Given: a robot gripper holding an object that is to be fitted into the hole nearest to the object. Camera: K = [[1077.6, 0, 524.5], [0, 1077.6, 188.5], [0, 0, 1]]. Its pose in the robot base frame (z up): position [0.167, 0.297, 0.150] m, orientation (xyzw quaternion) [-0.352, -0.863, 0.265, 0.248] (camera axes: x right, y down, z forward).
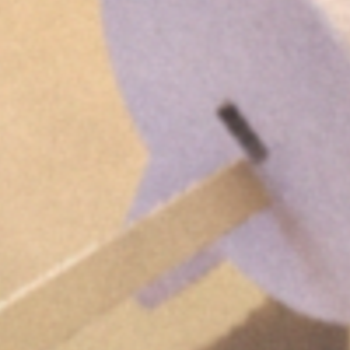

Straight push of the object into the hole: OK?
Not yet. Swing the object's rear end 3° toward the top of the picture and 6° nearer to the camera, pivoting on its leading end. Twist it 10° anticlockwise, as seen from its rear end. Shift the object 5 mm toward the top of the picture and 3 mm nearer to the camera. Then push it straight in.

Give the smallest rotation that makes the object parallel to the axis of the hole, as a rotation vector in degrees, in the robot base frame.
[0, -6, 1]

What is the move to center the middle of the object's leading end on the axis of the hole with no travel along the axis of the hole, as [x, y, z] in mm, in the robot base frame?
[0.0, -2.7, 4.8]

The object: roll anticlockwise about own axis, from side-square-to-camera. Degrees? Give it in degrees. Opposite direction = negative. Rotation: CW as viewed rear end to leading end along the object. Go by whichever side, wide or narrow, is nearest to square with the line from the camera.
-2

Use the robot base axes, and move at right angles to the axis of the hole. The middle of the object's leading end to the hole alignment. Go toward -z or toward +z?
+z

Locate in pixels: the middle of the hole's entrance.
[242, 132]

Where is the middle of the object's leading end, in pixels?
[253, 180]

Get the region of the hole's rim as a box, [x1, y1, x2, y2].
[215, 95, 270, 169]

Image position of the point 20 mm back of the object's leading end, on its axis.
[85, 292]

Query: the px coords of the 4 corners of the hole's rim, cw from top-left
[226, 95], [270, 154], [258, 169], [215, 111]

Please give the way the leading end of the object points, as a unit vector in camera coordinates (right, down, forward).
[0.66, -0.53, 0.53]

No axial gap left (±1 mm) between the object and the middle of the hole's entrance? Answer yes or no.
Yes

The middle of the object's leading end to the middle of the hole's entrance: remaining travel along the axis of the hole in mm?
0 mm

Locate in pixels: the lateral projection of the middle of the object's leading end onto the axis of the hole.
[239, 134]

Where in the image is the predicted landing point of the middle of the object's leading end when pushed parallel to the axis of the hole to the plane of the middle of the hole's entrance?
[257, 178]

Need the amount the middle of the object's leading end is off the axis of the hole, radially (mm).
6 mm
